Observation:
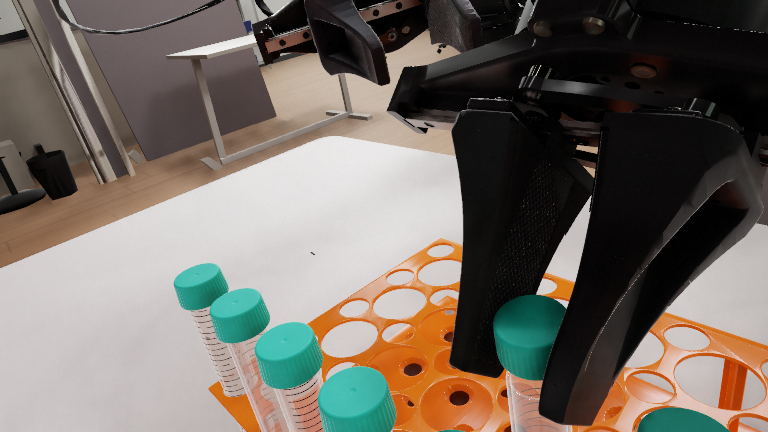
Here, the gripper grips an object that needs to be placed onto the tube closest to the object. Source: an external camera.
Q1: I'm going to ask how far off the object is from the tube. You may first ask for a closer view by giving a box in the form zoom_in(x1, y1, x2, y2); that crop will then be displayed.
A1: zoom_in(470, 280, 620, 430)
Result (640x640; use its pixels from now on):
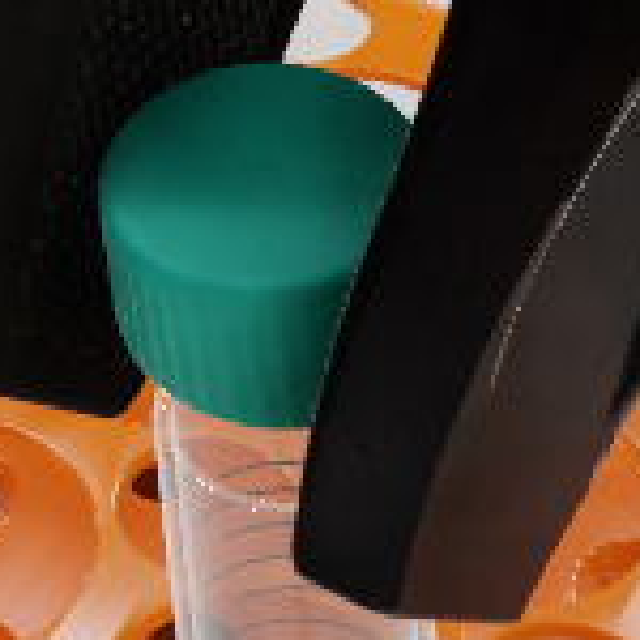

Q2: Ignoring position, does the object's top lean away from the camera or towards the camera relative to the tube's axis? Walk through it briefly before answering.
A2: If it were straight, the object would be seen about 49° from end-on
It's seen about 41° from end-on
Its top leans 49 - 41 = 8° towards the camera, so its lower end points away from the camera
=> towards

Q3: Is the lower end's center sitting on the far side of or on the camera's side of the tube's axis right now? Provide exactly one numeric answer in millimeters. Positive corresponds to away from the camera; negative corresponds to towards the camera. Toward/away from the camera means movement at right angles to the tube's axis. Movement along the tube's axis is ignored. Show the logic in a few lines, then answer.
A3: Lower end at x=284, y=293, tube at x=288, y=415
Gap along the axis ≈ 3.9 mm
Pushed straight on, it lands at x=287, y=340
Its miss has a component of 75.5 px away from the camera
Scale that way ≈ 11.3 px/mm
Offset = 75.5 / 11.3 = 6.7 mm
=> 6.7
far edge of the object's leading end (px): x=274, y=170
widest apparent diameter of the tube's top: 276 px
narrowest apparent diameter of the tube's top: 192 px
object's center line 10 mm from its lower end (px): x=261, y=185
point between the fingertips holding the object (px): x=187, y=491
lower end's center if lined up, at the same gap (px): x=284, y=368
